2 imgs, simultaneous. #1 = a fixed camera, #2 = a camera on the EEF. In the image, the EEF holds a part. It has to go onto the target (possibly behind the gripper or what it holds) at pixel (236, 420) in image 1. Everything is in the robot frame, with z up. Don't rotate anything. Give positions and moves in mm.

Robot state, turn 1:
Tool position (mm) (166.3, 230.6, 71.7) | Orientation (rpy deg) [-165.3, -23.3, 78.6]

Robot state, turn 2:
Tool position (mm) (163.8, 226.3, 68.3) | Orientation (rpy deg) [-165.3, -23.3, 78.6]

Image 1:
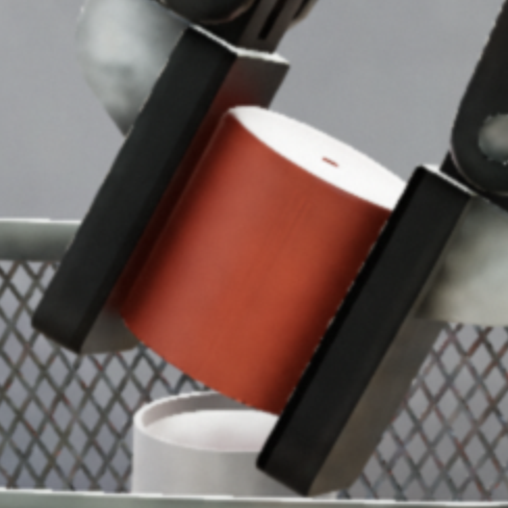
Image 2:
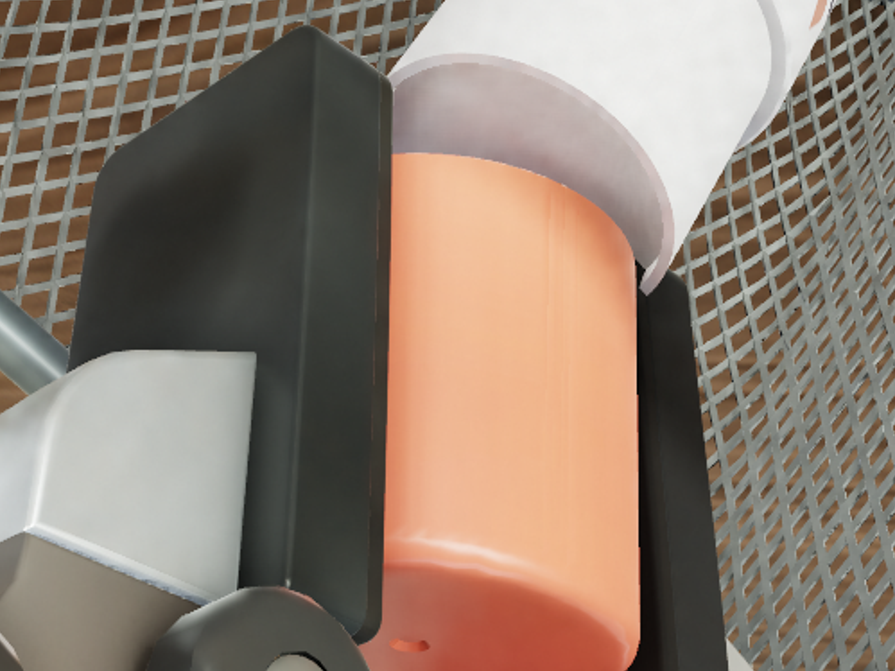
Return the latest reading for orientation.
[-165.3, -23.3, 78.6]

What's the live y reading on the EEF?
226.3

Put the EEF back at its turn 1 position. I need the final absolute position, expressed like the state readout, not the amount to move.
(166.3, 230.6, 71.7)

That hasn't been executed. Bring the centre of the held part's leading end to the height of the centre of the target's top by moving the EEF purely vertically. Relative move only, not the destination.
(0.0, 0.0, -7.6)
